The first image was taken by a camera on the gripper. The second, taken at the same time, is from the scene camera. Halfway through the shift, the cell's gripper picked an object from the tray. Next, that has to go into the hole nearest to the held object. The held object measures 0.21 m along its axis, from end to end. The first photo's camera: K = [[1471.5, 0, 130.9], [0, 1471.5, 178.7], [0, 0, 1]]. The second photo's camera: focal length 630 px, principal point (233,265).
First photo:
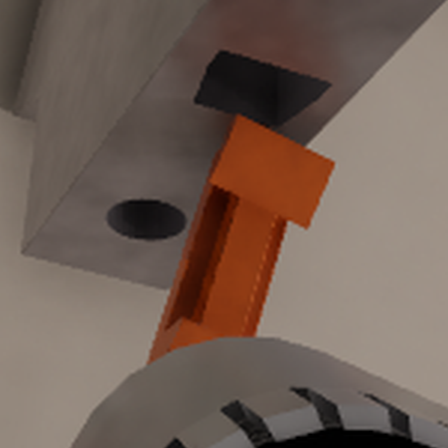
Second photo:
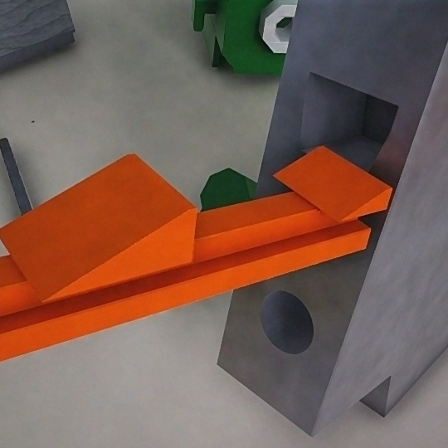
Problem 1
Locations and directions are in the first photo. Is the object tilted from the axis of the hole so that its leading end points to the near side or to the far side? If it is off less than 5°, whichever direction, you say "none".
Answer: none
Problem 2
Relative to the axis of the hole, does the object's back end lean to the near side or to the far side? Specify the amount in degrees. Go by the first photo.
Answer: Near side, 1°
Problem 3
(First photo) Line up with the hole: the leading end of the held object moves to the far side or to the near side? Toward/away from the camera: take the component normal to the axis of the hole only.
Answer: Near side
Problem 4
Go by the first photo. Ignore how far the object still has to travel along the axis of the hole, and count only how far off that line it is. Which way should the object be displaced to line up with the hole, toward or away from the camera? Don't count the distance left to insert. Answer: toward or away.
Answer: toward
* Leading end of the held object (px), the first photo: (269,155)
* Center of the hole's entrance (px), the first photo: (256,91)
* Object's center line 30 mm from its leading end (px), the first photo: (227,294)
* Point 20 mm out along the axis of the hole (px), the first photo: (254,187)
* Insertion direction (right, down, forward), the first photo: [0.06, -0.85, 0.53]
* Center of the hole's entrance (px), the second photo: (341,127)
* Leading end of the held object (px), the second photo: (348,199)
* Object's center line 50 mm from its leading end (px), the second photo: (127,253)
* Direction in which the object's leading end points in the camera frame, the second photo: [0.82, -0.23, 0.53]
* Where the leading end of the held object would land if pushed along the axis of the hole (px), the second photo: (358,195)
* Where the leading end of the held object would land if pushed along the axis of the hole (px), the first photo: (269,136)
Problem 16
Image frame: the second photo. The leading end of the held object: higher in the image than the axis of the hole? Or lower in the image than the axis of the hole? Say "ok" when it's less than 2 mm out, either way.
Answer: Lower
